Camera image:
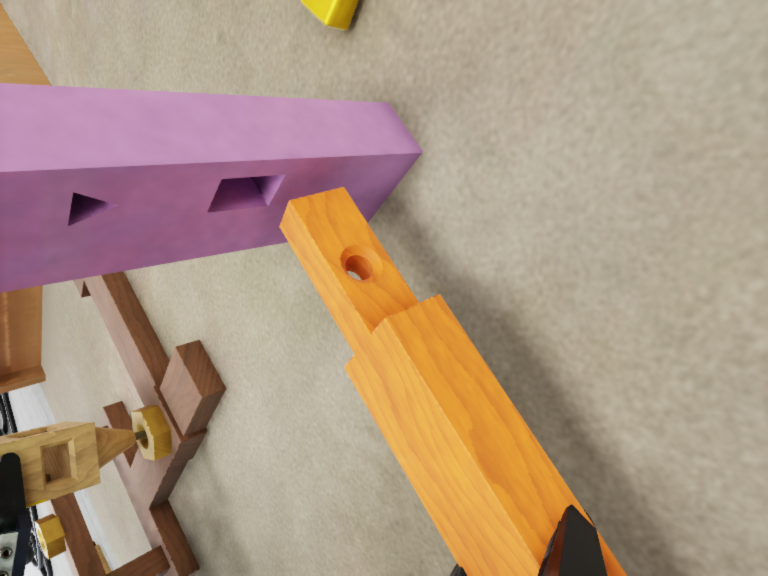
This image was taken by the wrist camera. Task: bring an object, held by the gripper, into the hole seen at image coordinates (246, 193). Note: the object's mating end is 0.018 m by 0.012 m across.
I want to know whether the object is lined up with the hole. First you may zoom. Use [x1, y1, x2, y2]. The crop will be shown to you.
[170, 140, 500, 470]
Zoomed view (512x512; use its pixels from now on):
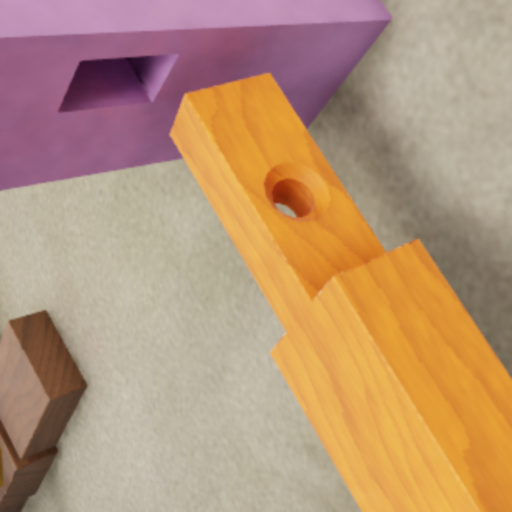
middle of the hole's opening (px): x=119, y=82
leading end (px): x=219, y=102
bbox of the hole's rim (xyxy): [57, 53, 179, 112]
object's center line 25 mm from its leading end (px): x=288, y=214
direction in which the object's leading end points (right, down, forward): [-0.52, -0.81, 0.27]
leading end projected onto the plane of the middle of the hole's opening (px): x=201, y=72
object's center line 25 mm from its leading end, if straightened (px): x=287, y=214
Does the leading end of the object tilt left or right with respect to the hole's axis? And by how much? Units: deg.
1 deg left
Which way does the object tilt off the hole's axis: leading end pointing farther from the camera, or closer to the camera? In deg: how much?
0 deg
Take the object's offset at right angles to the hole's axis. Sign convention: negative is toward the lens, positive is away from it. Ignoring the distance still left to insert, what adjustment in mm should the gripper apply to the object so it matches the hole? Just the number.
-10.4
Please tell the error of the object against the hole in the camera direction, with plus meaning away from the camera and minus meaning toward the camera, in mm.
+10.4 mm
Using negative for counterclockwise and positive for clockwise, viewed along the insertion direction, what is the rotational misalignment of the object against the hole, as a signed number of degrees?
-10°
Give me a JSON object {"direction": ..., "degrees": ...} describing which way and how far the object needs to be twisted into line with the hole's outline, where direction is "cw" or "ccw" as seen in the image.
{"direction": "cw", "degrees": 10}
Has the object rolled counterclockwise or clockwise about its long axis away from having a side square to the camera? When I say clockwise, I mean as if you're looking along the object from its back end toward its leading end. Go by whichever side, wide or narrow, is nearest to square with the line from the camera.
clockwise
